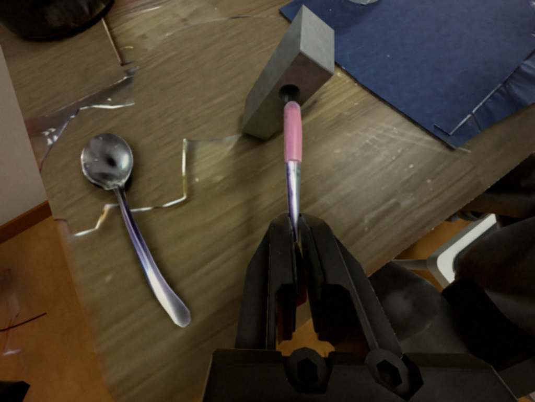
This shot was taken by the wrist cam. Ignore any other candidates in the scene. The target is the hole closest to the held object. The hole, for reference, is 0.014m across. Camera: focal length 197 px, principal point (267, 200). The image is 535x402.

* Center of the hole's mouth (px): (289, 93)
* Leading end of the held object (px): (291, 104)
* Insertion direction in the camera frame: [0.09, -0.95, 0.29]
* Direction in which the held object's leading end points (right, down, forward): [0.03, -0.95, 0.30]
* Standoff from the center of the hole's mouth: 4 mm
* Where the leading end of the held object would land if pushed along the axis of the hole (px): (292, 98)
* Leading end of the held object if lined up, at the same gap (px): (288, 99)
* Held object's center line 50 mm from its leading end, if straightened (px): (286, 174)

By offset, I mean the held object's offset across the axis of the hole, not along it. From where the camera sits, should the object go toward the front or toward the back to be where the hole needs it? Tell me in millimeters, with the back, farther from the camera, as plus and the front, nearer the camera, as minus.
-4 mm

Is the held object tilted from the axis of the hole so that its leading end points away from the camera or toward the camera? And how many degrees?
Away, 1 degree

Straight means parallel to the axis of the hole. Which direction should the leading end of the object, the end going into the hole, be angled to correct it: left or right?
right
